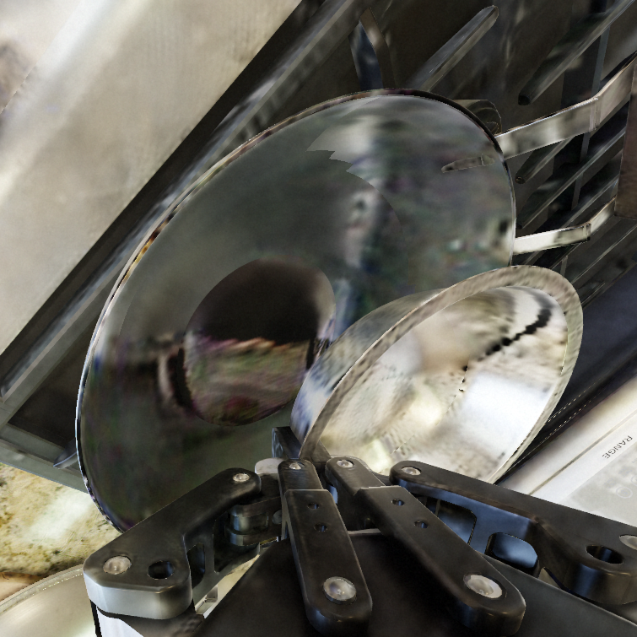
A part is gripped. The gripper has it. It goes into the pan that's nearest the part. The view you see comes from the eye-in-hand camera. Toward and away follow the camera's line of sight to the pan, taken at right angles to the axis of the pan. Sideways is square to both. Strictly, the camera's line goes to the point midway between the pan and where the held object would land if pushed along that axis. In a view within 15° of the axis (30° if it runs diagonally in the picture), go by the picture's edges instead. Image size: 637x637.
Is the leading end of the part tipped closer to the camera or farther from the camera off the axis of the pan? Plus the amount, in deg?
9° farther
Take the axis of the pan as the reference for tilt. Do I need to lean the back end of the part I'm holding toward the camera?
No.
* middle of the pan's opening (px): (316, 402)
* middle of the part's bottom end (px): (361, 388)
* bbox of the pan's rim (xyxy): [81, 101, 502, 554]
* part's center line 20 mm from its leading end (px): (388, 408)
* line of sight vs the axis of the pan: 56°
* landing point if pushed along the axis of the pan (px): (337, 371)
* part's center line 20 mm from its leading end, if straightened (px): (391, 410)
